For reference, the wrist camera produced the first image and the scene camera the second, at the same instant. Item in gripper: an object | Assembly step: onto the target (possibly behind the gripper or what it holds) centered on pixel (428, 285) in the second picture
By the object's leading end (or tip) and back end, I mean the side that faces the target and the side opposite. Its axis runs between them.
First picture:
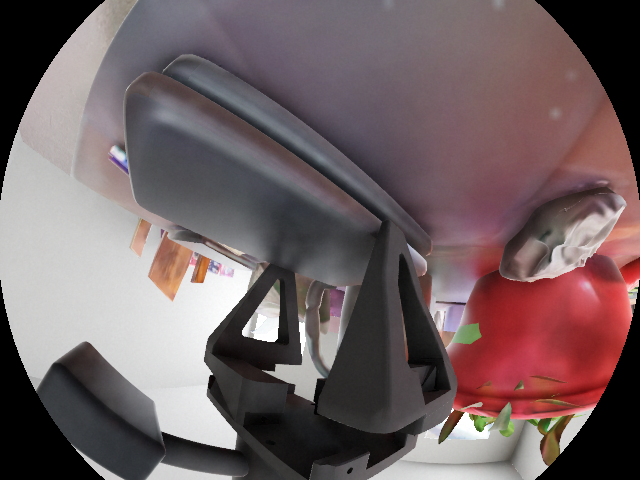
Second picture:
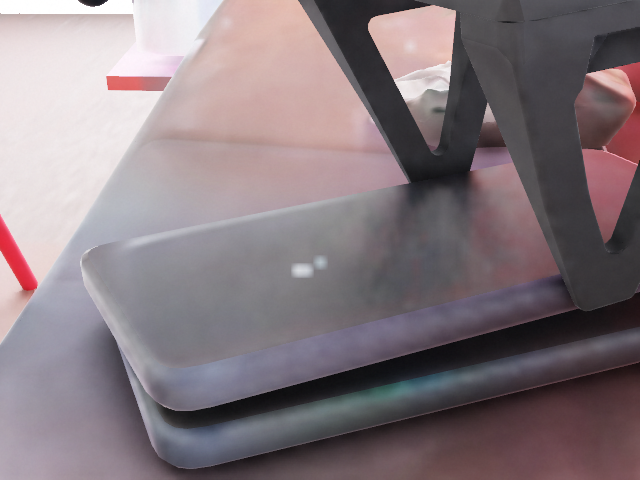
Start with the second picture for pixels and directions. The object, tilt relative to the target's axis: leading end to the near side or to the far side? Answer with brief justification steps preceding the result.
If it were straight, the object would be seen about 60° from end-on
It's seen about 66° from end-on
Its back end leans 66 - 60 = 6° to the far side, so its leading end points to the near side
So: Near side
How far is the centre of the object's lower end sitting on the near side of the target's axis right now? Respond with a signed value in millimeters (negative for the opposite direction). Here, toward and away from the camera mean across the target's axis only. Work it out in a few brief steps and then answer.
The second picture: leading end at (416, 272), target at (428, 285)
The first picture: leading end at (285, 223), target at (301, 212)
Let g be the gap along the axis, d the offset away from the second picture's camera, and s the offset to the right in the second picture
s ≈ -3.2 mm
In the second picture it looks 3.3 mm out along the axis: 0.86 g + 0.51 d = 3.3
In the first picture it looks -6.8 mm across the axis (right is positive): 0.85 d + 0.52 s = -6.8
Solving: g = 7.4 mm, d = -6.0 mm
So: 6.0
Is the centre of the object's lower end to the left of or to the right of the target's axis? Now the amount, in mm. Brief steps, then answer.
Leading end at (416, 272), target at (428, 285)
Gap along the axis ≈ 7.5 mm
Pushed straight on, it lands at (415, 296)
Its miss has a component of 12.1 px left
Scale that way ≈ 3.71 px/mm
Offset = 12.1 / 3.71 = 3.3 mm
So: Left, 3.3 mm
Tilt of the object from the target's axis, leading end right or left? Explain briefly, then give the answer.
Leading end at (416, 272)
10 mm back along its center line: (415, 237)
If it were straight, that would be at (417, 238)
The difference has a component of 3.0 px left
At about 3.86 px/mm, that's 3.0 / 3.86 = 0.8 mm
Its back end leans asin(0.8 / 10) = 5° that way, so its leading end points right
So: Right
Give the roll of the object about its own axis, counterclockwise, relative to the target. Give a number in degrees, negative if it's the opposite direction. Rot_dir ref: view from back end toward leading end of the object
0
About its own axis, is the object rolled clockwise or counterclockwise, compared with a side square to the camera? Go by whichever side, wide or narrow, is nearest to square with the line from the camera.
Counterclockwise
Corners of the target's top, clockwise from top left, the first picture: (161, 60), (435, 256), (346, 262), (147, 169)
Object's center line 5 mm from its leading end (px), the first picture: (283, 231)
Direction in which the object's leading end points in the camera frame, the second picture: [0.08, 0.92, 0.38]
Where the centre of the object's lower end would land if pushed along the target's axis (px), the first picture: (289, 209)
